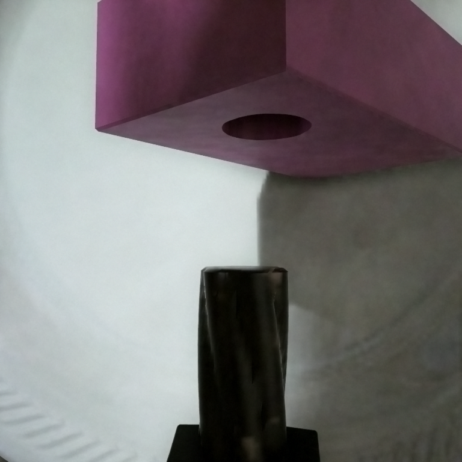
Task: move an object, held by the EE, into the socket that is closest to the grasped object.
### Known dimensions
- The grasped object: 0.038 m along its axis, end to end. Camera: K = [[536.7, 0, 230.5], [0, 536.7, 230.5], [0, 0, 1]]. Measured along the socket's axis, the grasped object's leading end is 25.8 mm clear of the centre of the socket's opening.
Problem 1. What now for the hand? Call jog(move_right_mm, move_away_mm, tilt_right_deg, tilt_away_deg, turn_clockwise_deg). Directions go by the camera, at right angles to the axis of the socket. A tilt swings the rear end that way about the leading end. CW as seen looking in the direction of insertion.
jog(4.1, 6.4, 0, -3, 0)
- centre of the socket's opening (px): (266, 128)
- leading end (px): (243, 267)
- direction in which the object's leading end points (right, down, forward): [0.00, -1.00, 0.03]
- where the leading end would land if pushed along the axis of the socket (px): (242, 118)
